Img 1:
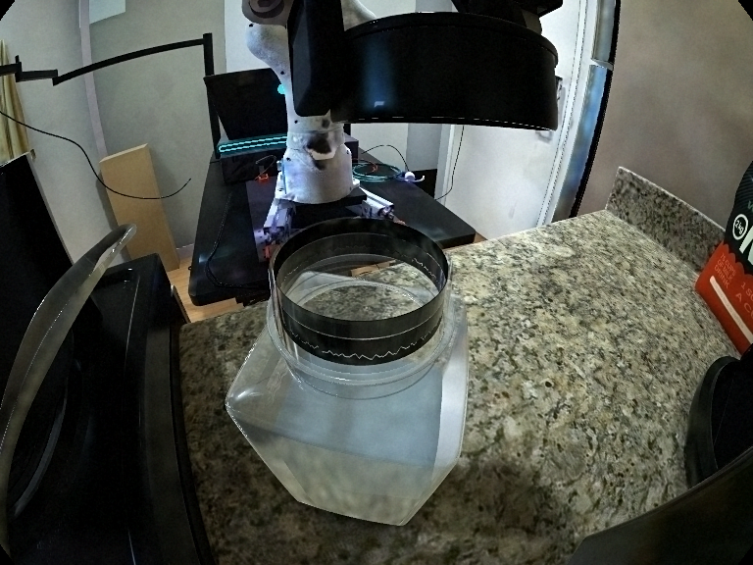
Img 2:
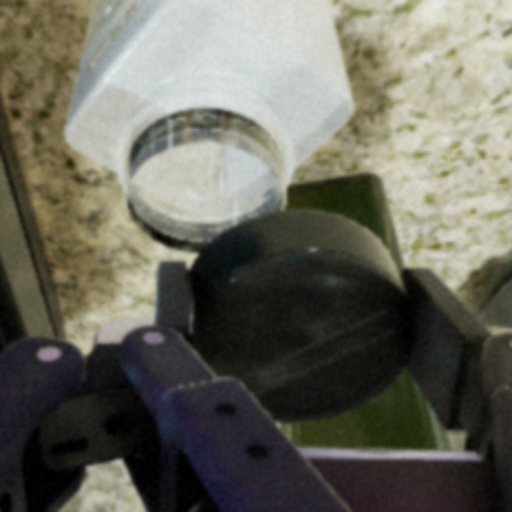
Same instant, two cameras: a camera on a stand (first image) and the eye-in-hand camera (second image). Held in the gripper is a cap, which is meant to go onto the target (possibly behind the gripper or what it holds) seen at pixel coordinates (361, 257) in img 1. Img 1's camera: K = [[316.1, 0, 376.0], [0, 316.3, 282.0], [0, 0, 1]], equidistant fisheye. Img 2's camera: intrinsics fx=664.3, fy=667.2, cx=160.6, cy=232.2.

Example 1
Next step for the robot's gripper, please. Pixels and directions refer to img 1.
Swing the cap's tail end 5° right and 11° toward the camera, pivoting on its leading end. Shift the cap 18 mm left and 12 mm toward the camera. Then push it straight on.
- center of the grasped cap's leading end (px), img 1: (444, 121)
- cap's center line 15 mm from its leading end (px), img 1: (443, 63)
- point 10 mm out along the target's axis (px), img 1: (361, 224)
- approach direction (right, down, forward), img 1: [-0.03, 0.78, 0.62]
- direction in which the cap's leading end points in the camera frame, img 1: [0.03, 0.89, 0.46]
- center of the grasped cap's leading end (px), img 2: (288, 296)
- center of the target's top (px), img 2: (204, 202)
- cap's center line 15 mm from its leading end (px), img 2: (296, 337)
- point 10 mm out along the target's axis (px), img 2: (203, 227)
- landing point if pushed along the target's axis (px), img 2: (278, 202)
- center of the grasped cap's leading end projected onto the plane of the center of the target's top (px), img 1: (429, 240)
